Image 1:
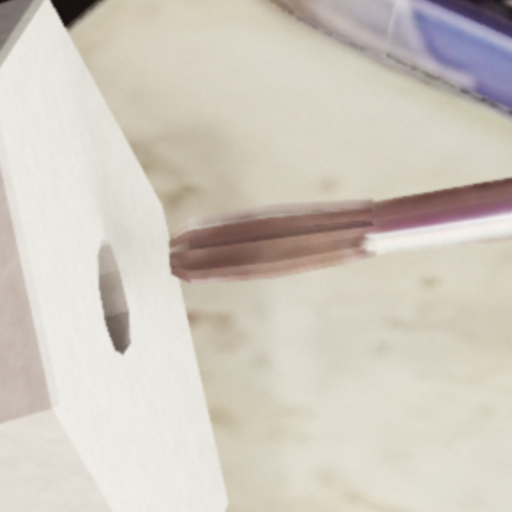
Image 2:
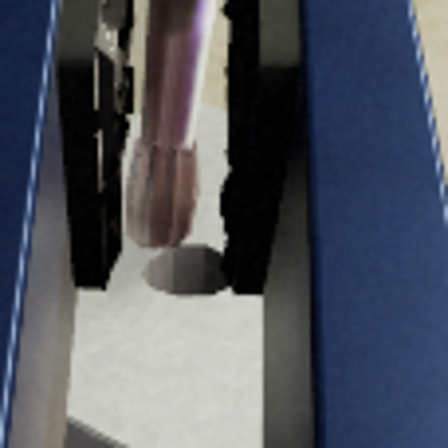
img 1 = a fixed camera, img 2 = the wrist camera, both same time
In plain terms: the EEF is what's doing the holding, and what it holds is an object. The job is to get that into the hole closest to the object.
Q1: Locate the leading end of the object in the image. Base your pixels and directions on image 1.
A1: (170, 254)

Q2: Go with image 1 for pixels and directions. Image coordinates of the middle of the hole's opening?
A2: (114, 299)

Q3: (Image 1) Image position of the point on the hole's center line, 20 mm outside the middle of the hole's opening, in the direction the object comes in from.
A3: (344, 232)

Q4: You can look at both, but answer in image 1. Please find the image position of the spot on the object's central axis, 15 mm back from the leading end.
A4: (350, 229)

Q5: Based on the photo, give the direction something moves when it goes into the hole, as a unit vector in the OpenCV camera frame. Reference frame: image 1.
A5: [-0.93, 0.28, 0.23]

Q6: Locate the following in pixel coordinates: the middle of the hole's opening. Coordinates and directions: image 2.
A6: (191, 270)

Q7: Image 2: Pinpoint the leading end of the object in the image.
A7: (157, 244)

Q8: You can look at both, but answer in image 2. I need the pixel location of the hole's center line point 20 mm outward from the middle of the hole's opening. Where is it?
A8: (198, 174)

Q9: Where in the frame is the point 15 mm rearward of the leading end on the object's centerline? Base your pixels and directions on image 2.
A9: (162, 151)

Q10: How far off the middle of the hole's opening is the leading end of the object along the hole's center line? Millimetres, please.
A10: 4.8 mm

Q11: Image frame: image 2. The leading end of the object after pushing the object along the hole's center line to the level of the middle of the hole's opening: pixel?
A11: (157, 265)

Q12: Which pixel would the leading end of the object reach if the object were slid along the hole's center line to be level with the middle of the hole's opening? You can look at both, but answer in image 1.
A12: (116, 270)

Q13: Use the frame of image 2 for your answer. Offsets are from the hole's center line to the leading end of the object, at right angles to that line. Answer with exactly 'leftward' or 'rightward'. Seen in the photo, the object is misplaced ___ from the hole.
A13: leftward

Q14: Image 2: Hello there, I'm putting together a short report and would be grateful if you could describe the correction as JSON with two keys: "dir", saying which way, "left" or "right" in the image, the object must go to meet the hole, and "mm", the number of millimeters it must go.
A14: {"dir": "right", "mm": 4.1}

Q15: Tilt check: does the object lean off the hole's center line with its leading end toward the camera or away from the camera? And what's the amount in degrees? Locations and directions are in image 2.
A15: toward, 10°
